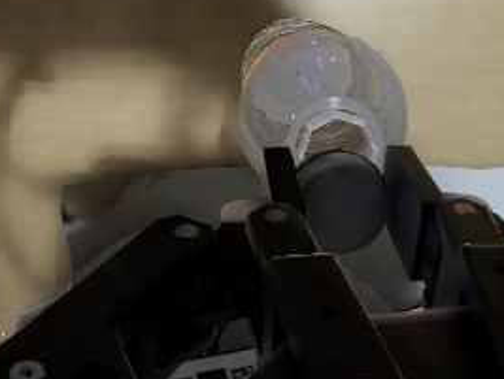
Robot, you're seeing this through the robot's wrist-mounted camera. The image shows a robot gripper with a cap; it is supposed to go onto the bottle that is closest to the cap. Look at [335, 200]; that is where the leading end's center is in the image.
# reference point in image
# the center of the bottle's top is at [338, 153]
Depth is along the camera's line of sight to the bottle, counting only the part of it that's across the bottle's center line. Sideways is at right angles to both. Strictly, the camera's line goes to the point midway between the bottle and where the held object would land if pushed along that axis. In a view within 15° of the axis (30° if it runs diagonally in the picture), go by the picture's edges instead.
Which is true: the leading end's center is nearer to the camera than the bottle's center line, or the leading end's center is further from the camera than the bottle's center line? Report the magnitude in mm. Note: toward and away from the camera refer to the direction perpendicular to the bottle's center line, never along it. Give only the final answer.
7 mm further
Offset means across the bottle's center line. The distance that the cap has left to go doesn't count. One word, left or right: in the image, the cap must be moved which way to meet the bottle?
right
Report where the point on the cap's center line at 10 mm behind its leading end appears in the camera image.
[341, 209]
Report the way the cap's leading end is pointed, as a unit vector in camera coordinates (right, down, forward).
[0.00, -0.06, 1.00]
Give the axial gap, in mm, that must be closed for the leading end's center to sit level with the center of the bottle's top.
18 mm
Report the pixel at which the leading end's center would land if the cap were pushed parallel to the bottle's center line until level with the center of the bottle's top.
[328, 182]
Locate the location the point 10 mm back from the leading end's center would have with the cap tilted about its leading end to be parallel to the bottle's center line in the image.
[339, 213]
